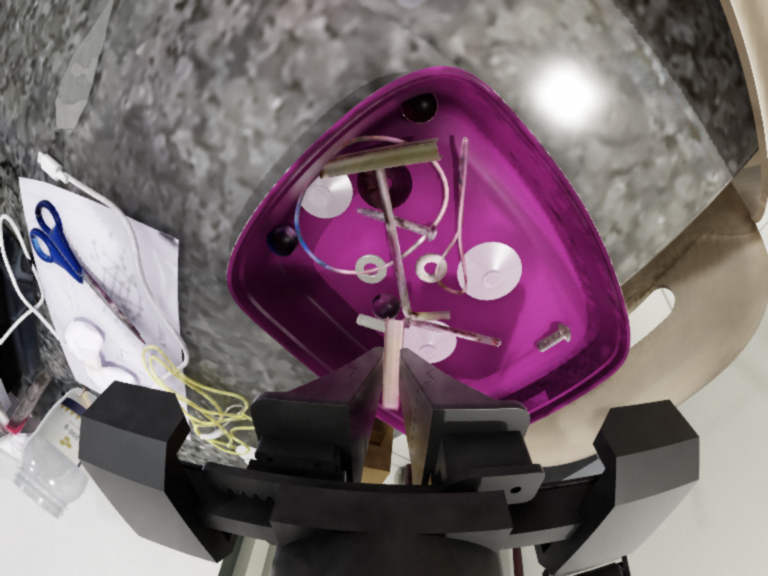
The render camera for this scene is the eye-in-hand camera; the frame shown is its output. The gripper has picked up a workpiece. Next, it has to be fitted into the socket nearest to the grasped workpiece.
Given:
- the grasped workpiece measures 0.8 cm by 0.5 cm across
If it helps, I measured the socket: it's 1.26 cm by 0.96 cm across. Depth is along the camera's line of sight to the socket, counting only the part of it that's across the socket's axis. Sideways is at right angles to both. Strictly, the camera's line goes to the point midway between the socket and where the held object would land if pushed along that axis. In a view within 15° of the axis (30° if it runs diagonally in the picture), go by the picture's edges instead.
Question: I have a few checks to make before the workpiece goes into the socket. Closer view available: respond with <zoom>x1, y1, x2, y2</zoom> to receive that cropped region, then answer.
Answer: <zoom>310, 350, 440, 480</zoom>
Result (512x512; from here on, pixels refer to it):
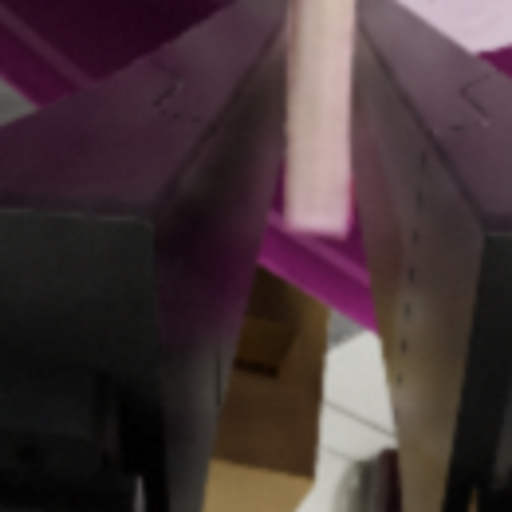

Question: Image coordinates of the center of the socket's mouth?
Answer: (256, 345)

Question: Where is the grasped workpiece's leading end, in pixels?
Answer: (318, 226)

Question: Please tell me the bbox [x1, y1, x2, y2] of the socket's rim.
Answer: [209, 308, 301, 382]

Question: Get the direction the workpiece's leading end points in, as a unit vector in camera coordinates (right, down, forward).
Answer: [-0.03, 0.98, 0.19]

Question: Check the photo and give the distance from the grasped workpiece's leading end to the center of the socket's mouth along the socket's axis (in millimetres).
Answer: 32.9 mm

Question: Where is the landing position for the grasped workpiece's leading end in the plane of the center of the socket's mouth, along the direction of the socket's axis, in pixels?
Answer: (251, 356)

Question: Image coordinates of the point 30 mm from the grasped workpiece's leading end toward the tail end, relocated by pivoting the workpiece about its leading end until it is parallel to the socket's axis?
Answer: (396, 70)

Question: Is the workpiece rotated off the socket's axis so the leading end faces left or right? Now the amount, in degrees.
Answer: Right, 20 degrees

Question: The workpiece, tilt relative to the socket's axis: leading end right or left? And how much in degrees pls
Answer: Right, 20 degrees

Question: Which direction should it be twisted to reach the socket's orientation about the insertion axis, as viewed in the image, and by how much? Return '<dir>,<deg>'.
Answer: counterclockwise,14

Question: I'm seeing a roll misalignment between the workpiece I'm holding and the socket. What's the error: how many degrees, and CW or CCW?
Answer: 14° CW

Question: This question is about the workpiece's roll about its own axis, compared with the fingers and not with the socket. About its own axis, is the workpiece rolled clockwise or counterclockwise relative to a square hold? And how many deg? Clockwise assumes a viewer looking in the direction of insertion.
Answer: Clockwise, 14 degrees

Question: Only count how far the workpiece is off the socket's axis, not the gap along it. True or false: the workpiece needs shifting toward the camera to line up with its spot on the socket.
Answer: False

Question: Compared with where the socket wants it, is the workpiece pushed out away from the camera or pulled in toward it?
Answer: Pulled in

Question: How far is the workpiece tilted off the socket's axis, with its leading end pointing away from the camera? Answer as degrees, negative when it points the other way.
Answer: -17

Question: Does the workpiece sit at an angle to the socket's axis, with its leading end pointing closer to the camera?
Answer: Yes
